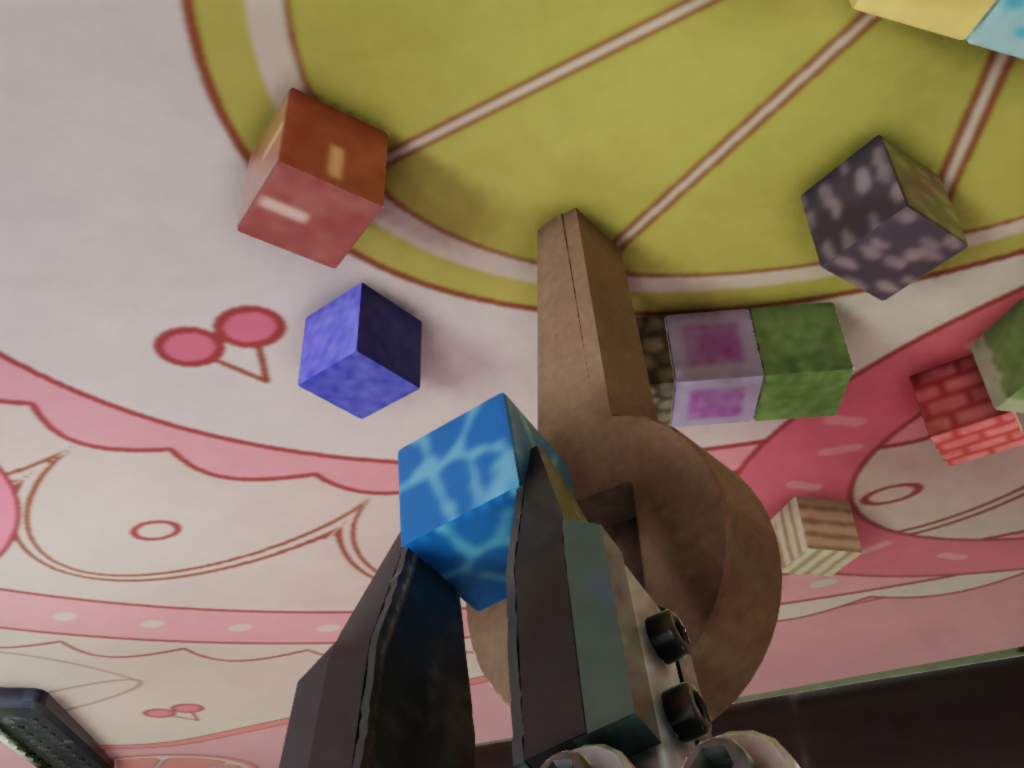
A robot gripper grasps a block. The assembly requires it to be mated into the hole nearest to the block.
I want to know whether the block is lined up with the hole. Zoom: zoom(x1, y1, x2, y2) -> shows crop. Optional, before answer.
zoom(360, 360, 710, 710)
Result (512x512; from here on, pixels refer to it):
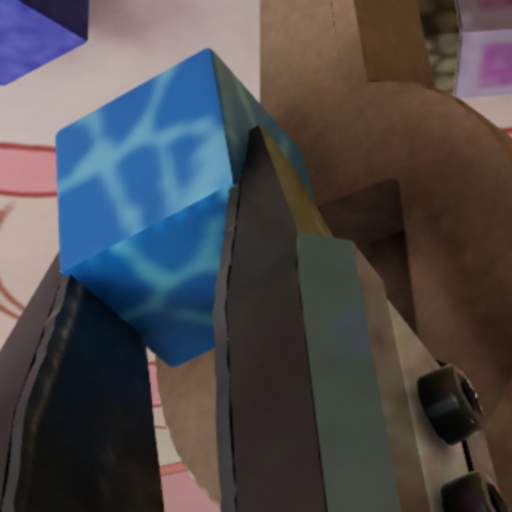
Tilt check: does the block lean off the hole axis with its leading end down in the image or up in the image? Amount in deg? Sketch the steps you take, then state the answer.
Leading end at [240, 258]
20 mm back along its center line: [136, 154]
If it were straight, that would be at [113, 194]
The difference has a component of 46.5 px up in the image
At about 10.27 px/mm, that's 46.5 / 10.27 = 4.5 mm
Its tail end leans asin(4.5 / 20) = 13° that way, so its leading end points down in the image
Answer: 13 degrees down
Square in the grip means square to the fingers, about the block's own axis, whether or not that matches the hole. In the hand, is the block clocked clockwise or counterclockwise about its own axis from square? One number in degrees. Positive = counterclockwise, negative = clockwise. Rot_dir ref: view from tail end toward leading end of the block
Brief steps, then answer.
Across its leading end, its midline runs from [163, 297] to [321, 217]
Square in the fingers, that would run from [163, 299] to [320, 216]
So it's rolled about 1° clockwise
Answer: -1
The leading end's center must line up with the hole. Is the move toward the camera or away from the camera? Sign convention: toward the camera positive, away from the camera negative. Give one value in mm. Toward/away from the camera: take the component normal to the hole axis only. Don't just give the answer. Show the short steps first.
Leading end at [240, 258], hole at [327, 292]
Gap along the axis ≈ 11.3 mm
Pushed straight in, it lands at [303, 289]
Its miss has a component of 22.5 px away from the camera
Scale that way ≈ 6.84 px/mm
Offset = 22.5 / 6.84 = 3.3 mm
Answer: 3.3
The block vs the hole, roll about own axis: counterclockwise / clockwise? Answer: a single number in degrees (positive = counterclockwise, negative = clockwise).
13
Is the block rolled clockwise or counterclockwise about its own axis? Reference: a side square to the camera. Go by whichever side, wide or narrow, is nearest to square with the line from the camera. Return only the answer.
Clockwise
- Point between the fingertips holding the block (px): [186, 187]
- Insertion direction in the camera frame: [0.63, 0.42, 0.65]
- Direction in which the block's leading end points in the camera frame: [0.53, 0.61, 0.59]
